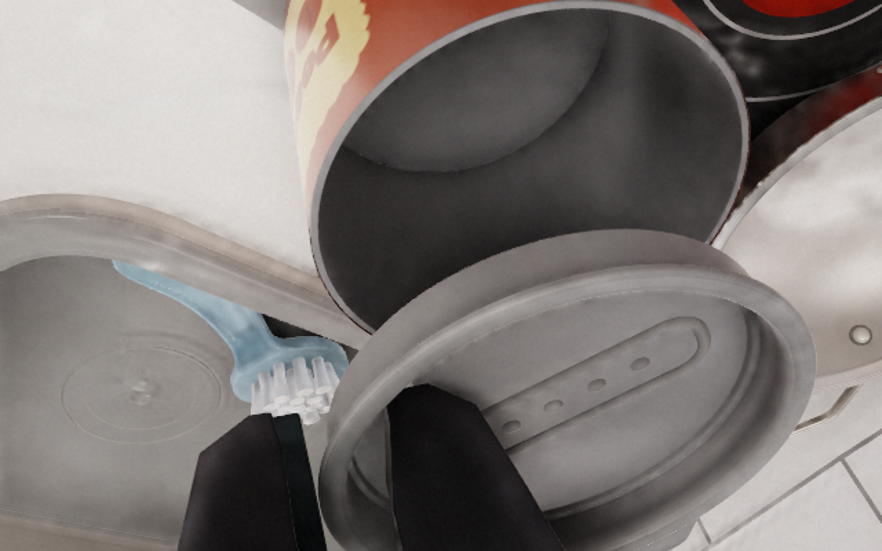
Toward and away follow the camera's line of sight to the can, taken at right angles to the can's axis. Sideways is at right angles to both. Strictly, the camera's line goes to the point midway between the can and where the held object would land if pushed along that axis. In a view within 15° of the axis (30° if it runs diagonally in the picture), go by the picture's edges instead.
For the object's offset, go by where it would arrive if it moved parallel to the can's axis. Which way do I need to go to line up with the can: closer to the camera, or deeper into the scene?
Closer to the camera.

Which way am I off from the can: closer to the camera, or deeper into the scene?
Deeper into the scene.

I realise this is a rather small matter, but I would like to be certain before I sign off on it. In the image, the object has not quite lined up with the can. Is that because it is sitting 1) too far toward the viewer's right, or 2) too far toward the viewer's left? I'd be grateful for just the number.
2

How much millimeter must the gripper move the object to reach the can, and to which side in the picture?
8.3 mm to the right
